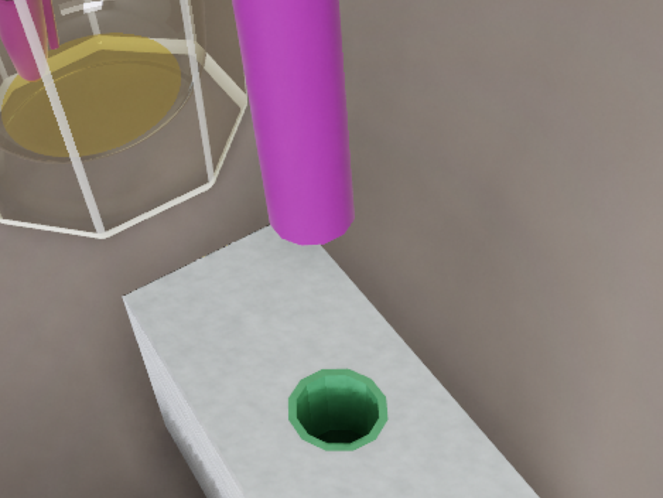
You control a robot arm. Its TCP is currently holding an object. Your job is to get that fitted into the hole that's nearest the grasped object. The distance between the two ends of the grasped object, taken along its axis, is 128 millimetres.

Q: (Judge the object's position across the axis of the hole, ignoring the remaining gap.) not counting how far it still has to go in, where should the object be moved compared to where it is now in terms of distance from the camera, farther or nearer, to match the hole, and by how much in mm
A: nearer, 5 mm

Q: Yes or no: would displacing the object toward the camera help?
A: Yes

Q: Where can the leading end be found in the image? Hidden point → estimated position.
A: [311, 213]

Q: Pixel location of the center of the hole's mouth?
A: [337, 408]

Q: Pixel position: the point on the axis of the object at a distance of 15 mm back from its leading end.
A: [298, 106]

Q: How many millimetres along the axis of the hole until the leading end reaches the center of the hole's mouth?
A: 30 mm

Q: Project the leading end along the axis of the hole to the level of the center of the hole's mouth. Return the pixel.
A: [327, 376]

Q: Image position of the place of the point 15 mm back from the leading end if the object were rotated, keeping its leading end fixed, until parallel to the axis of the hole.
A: [300, 104]
